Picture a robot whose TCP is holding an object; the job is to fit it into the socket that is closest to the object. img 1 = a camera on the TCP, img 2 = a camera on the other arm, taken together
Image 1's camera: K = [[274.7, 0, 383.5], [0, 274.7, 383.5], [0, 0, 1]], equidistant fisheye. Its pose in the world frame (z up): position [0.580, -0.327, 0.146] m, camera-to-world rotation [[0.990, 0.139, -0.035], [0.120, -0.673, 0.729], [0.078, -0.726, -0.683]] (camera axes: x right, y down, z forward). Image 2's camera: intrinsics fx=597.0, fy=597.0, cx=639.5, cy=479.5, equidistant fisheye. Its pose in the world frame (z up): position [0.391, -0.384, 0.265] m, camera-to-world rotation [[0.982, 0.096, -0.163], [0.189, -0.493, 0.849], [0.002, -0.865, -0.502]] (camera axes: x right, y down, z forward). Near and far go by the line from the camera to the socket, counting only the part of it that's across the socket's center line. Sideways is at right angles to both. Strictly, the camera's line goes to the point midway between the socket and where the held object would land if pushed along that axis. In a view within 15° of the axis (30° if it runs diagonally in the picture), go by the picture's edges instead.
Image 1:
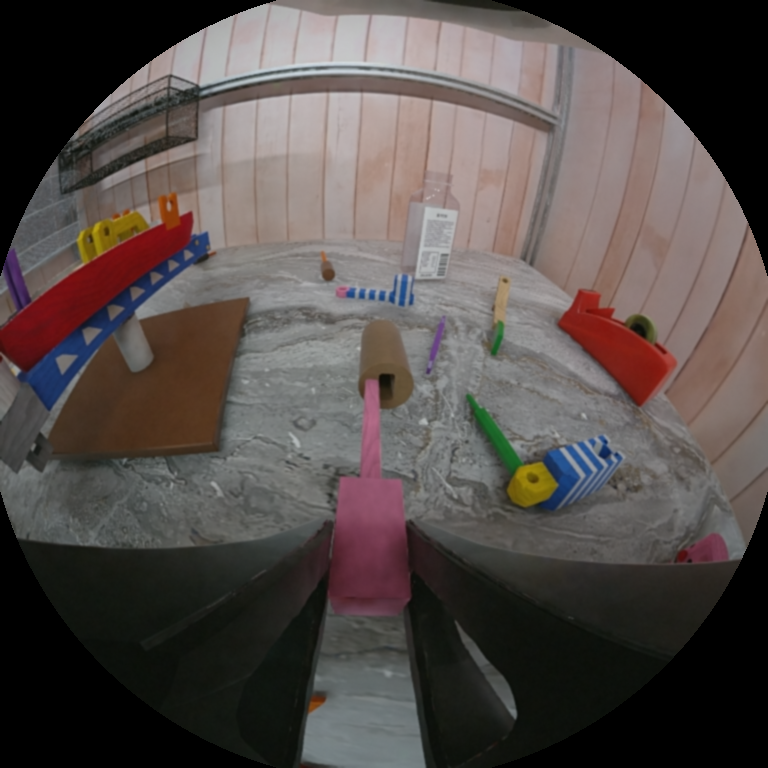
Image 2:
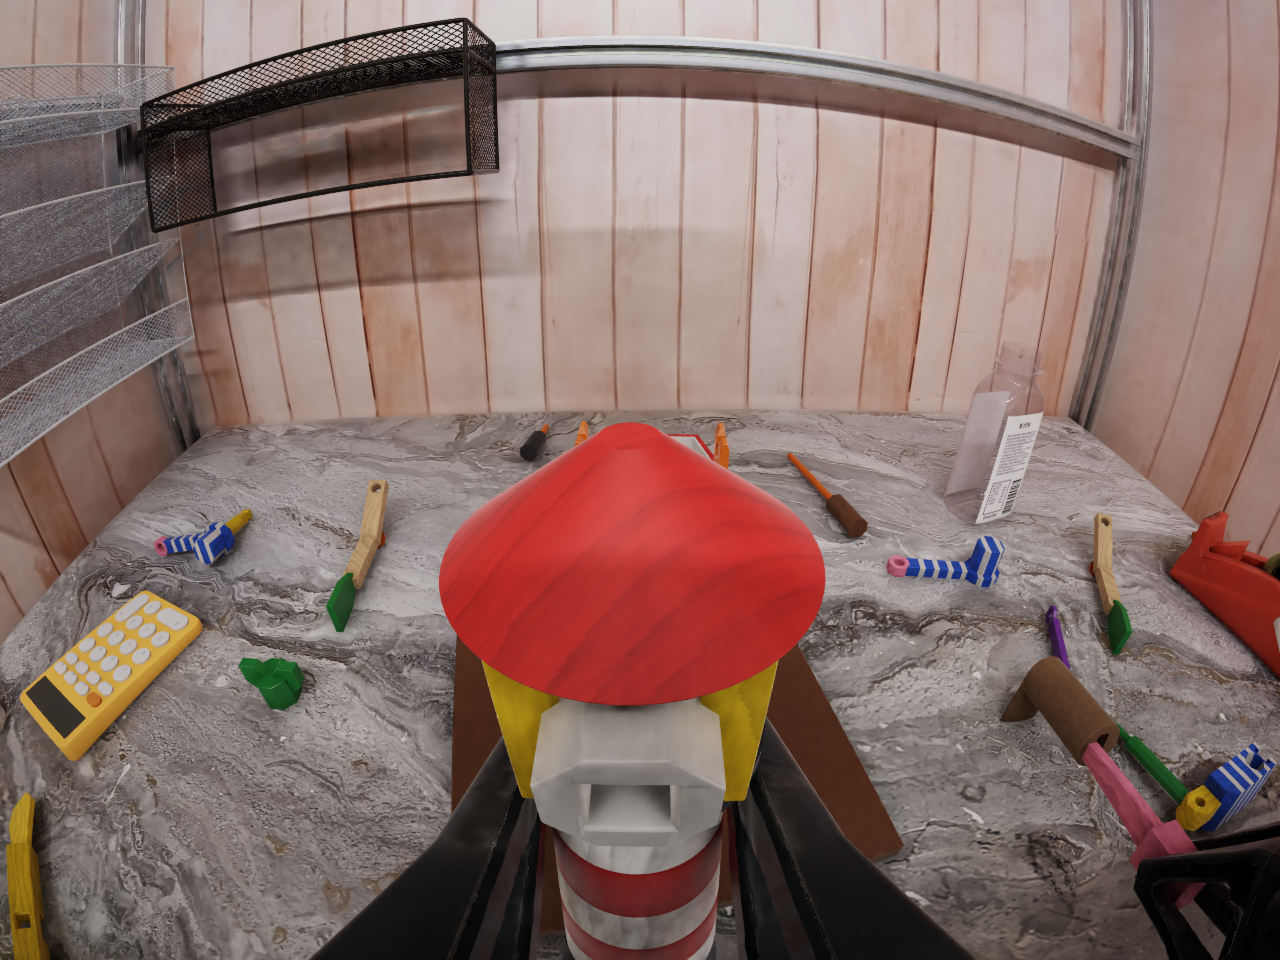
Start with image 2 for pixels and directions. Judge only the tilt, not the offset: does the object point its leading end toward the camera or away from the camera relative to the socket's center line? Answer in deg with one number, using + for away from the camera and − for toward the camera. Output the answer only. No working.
2

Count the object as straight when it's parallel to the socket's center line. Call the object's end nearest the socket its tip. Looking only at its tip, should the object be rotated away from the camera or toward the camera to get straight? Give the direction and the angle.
Toward the camera, 2°

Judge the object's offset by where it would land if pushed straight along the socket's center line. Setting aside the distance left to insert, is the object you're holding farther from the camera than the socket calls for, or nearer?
Nearer

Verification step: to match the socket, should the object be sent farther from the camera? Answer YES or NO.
YES

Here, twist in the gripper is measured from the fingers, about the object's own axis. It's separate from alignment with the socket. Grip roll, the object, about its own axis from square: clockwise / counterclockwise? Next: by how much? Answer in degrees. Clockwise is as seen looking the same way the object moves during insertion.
0°

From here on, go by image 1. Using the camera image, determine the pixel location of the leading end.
(371, 388)

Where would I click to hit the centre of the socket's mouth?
(386, 387)

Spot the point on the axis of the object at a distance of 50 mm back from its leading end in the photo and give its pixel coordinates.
(369, 472)

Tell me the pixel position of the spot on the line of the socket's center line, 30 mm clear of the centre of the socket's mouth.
(390, 430)

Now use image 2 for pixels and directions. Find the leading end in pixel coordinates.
(1088, 749)

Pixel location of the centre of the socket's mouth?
(1098, 746)

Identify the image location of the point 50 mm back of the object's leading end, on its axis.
(1141, 823)

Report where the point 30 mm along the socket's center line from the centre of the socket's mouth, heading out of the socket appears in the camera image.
(1130, 788)

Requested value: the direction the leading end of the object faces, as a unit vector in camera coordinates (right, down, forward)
[0.06, -0.30, 0.95]

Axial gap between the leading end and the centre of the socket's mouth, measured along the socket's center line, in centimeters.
0.03 cm

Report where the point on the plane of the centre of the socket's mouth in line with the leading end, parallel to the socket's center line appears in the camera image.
(1088, 749)

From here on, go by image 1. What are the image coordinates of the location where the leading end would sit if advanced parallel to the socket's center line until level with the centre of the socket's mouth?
(371, 387)

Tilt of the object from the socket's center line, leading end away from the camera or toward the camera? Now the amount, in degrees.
away, 1°

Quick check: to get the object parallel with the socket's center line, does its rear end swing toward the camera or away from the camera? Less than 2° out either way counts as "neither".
neither
